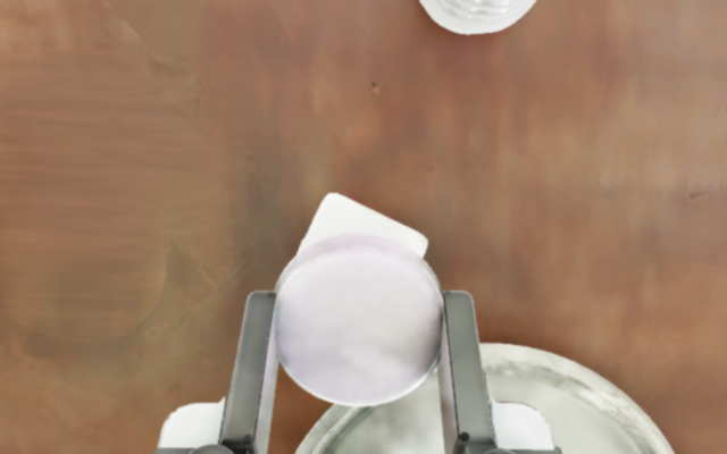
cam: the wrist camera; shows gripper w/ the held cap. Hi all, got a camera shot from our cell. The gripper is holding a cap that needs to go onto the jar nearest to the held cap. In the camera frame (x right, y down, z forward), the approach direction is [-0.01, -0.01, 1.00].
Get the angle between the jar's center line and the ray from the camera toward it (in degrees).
5°
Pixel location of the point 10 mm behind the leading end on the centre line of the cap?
(359, 330)
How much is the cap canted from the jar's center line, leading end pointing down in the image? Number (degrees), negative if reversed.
-16
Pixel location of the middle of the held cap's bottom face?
(358, 313)
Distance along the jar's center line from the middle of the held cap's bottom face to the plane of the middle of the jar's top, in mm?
Unclear when looking along the axis: roughly 30 to 49 mm. A side view would settle it.
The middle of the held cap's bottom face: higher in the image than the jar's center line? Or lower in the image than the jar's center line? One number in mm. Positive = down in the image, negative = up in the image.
8
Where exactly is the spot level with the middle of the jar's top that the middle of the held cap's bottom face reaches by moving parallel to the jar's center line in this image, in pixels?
(357, 296)
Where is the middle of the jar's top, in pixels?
(354, 271)
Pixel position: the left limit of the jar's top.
(293, 271)
